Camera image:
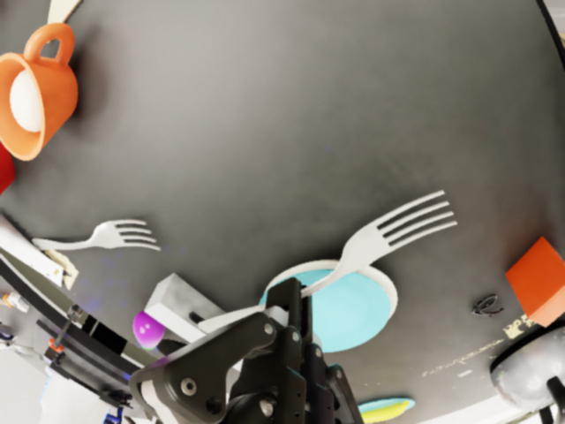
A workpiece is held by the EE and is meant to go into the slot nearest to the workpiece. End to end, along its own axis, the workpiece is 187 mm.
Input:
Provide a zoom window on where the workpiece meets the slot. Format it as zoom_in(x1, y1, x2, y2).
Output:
zoom_in(180, 260, 280, 360)
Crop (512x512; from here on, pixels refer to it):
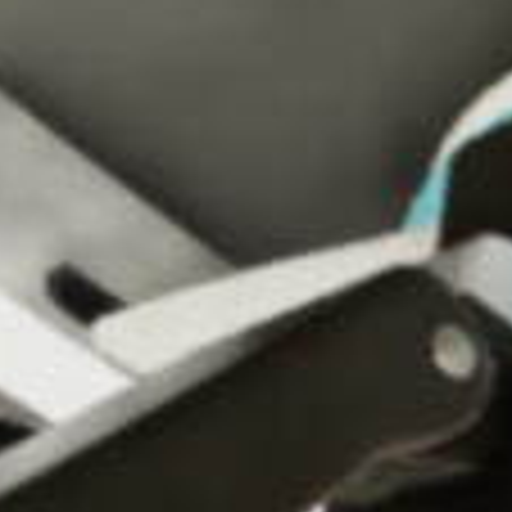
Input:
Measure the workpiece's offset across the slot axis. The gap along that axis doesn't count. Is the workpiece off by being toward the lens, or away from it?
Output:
Toward the lens, 3 mm.
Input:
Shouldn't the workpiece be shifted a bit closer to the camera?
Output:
No
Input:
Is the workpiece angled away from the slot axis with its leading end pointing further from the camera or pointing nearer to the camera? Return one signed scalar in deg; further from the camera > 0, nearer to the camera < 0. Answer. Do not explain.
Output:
-1
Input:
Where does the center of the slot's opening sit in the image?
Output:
[108, 317]
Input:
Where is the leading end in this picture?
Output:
[116, 355]
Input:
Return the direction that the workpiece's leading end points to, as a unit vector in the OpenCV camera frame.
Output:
[-0.77, 0.49, 0.42]
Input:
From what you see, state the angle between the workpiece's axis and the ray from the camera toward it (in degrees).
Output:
40°
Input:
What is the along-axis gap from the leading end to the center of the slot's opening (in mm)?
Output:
2 mm
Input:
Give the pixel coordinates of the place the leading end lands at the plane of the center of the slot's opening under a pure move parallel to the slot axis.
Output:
[110, 357]
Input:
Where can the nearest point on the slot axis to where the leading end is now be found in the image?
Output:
[114, 314]
